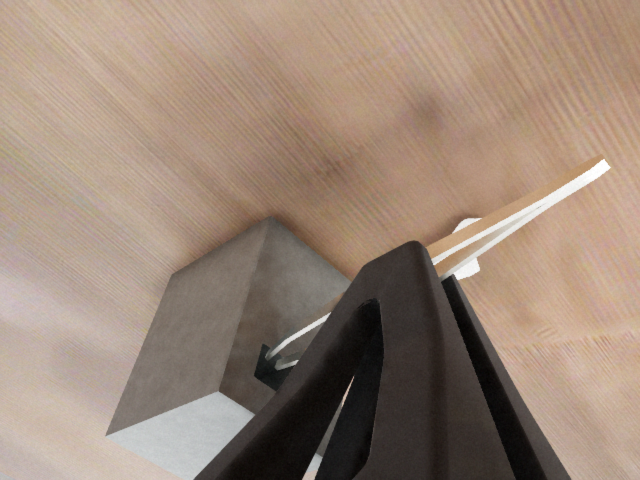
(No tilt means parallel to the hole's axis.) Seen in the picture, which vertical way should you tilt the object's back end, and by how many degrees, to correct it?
Down, 7.0°

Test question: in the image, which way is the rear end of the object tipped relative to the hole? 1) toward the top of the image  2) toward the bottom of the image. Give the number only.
1

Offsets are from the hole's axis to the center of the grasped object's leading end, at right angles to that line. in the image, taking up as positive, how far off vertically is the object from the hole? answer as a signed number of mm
+2.3 mm

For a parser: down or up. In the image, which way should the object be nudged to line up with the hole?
down

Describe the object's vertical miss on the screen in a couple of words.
Too far up

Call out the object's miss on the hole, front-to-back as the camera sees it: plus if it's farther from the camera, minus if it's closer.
-0.9 mm

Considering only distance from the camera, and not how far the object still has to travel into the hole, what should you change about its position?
Move it farther from the camera

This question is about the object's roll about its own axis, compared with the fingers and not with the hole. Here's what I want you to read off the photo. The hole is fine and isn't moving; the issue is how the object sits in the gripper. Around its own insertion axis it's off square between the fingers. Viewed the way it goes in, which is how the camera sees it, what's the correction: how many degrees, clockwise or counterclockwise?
13.1 degrees counterclockwise

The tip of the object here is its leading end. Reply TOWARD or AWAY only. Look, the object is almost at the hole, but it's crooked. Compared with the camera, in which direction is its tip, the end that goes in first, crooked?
TOWARD

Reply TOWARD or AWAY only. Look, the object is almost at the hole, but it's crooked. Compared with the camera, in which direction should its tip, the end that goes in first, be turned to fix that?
AWAY

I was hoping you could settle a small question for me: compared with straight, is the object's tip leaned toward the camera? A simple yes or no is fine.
Yes

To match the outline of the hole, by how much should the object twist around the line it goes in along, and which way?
Anticlockwise, 14.5°.

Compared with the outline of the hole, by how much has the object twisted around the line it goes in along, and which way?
Clockwise, 14.5°.

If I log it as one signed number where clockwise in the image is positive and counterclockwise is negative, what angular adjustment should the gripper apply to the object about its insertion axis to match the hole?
-14.5°
